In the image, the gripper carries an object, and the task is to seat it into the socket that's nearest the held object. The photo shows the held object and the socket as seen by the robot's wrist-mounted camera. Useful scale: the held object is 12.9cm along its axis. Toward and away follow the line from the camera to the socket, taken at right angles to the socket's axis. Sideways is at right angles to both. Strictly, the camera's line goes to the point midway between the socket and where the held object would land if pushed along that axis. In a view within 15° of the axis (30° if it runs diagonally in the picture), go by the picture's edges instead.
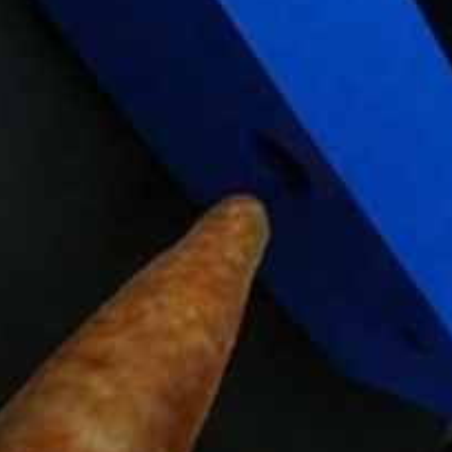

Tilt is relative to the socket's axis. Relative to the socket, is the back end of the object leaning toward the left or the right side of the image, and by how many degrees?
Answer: Toward the right side, 6 degrees

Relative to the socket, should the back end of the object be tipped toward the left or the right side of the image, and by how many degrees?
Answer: Toward the left side, 6 degrees

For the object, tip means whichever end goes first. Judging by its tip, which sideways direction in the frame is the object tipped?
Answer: Left

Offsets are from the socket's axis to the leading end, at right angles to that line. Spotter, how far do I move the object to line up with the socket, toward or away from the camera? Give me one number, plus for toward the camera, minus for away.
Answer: +6.9 mm

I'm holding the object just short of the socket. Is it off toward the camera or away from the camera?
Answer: It's off away from the camera.

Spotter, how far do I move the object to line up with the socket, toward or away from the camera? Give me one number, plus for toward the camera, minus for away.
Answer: +6.9 mm

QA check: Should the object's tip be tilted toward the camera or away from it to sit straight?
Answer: The tip should be tilted 27° toward the camera.
